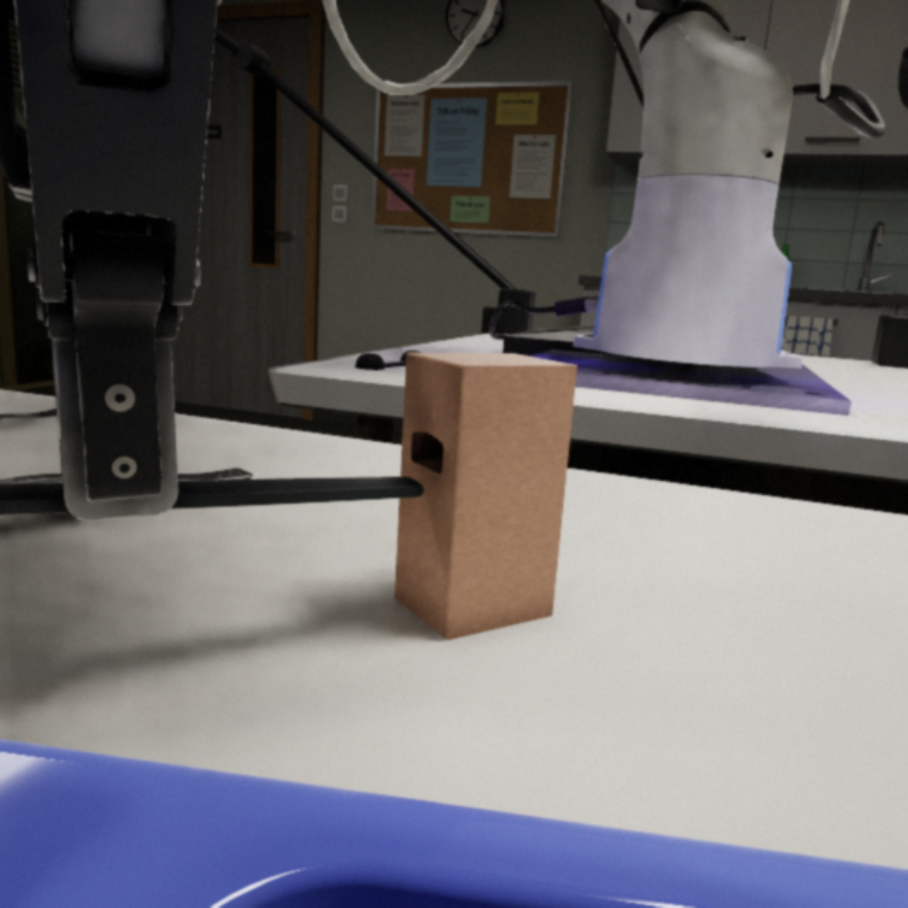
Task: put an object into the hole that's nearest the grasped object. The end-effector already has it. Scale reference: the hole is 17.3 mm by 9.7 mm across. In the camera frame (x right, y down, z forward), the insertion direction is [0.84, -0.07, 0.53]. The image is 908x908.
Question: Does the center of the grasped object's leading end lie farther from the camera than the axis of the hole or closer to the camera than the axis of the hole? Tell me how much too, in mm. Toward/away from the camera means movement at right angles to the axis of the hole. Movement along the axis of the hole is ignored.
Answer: 1 mm closer
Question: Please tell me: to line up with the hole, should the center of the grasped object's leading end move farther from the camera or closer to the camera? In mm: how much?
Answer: 1 mm farther
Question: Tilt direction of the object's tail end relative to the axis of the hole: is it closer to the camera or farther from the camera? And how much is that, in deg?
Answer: 3° farther
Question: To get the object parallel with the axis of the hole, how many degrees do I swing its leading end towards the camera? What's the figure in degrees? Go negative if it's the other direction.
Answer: -3
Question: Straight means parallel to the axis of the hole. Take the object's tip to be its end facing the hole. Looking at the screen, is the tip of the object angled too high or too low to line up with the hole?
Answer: Too low
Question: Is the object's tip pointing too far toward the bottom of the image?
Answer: Yes
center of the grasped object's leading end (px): [418, 485]
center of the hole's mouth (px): [426, 450]
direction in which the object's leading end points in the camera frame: [0.88, 0.00, 0.48]
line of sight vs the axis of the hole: 60°
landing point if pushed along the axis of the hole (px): [431, 484]
